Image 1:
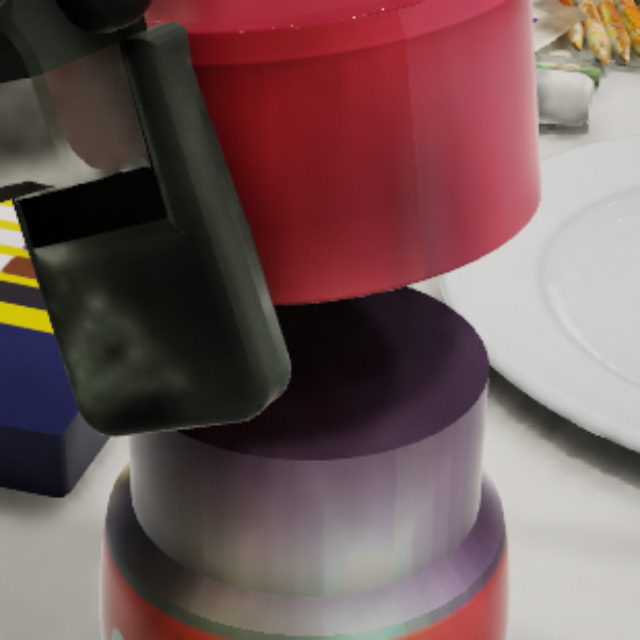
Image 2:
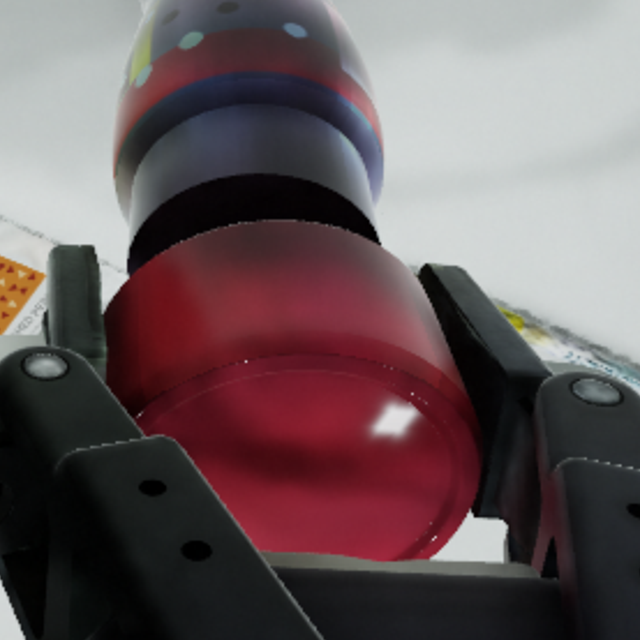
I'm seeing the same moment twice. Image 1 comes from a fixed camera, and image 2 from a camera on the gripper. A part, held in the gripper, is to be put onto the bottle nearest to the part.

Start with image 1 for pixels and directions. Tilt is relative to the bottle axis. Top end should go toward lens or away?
toward

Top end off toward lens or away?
away

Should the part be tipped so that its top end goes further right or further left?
right

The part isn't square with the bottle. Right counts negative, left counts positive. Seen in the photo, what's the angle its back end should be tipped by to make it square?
-7°

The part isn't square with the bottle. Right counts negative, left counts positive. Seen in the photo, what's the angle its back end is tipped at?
7°
